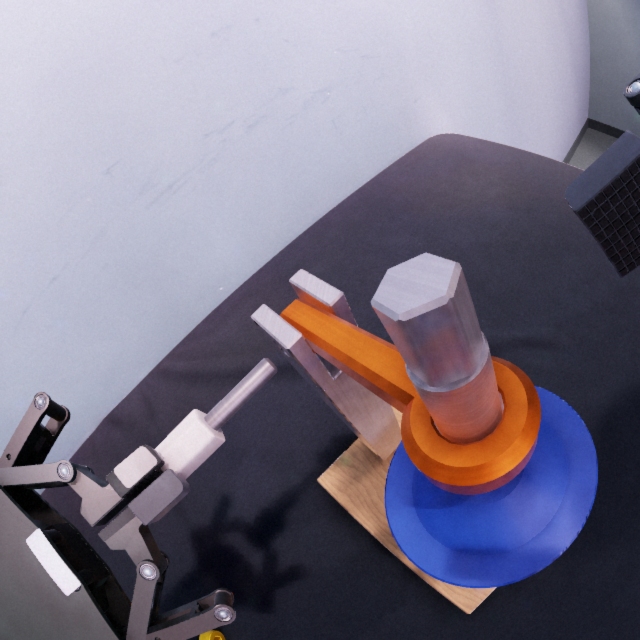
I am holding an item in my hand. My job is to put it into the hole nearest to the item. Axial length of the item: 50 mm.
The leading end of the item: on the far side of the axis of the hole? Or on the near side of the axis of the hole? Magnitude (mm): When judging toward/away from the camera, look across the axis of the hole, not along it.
Hard to tell from this view: somewhere between 9 mm to the near side and 13 mm to the far side. A closer look or another angle would help.
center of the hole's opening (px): [281, 348]
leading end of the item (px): [272, 362]
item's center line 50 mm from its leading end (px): [167, 466]
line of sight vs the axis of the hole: 87 degrees
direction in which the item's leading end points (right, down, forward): [0.69, -0.69, 0.21]
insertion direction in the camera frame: [0.69, -0.69, 0.21]
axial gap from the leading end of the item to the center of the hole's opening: 5 mm
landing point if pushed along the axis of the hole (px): [284, 351]
